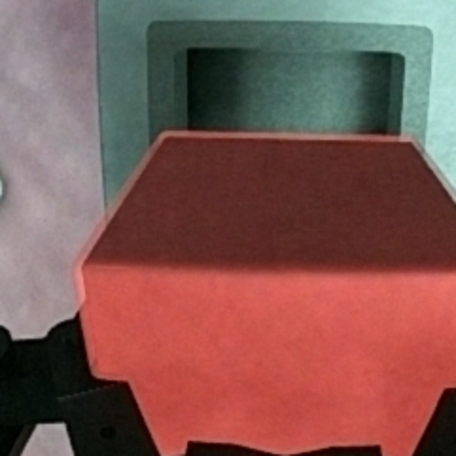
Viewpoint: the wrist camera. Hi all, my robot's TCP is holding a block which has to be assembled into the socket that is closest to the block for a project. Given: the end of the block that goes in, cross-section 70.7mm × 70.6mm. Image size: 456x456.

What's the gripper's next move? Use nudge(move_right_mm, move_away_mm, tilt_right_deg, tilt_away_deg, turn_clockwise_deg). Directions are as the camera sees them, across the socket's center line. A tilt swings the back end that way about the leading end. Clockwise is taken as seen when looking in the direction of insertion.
nudge(0.0, -18.7, 0, -4, 0)
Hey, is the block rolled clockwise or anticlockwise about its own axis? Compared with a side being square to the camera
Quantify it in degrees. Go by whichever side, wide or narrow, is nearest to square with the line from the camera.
1° clockwise
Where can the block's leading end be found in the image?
(285, 248)
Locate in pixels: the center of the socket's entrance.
(287, 162)
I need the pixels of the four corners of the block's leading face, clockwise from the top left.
(159, 129), (417, 134), (390, 345), (173, 339)
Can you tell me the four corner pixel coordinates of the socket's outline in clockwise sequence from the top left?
(173, 47), (405, 52), (388, 266), (178, 260)
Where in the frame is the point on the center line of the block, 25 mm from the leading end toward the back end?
(285, 296)
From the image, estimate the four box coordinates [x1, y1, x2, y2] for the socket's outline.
[173, 47, 405, 266]
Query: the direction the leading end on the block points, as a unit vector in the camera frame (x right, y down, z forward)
[0.07, -0.33, 0.94]
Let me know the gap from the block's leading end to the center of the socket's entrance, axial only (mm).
26
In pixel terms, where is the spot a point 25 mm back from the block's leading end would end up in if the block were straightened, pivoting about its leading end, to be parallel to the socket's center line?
(284, 289)
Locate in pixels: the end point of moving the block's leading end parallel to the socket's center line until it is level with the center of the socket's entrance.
(286, 216)
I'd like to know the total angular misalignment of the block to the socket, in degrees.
4
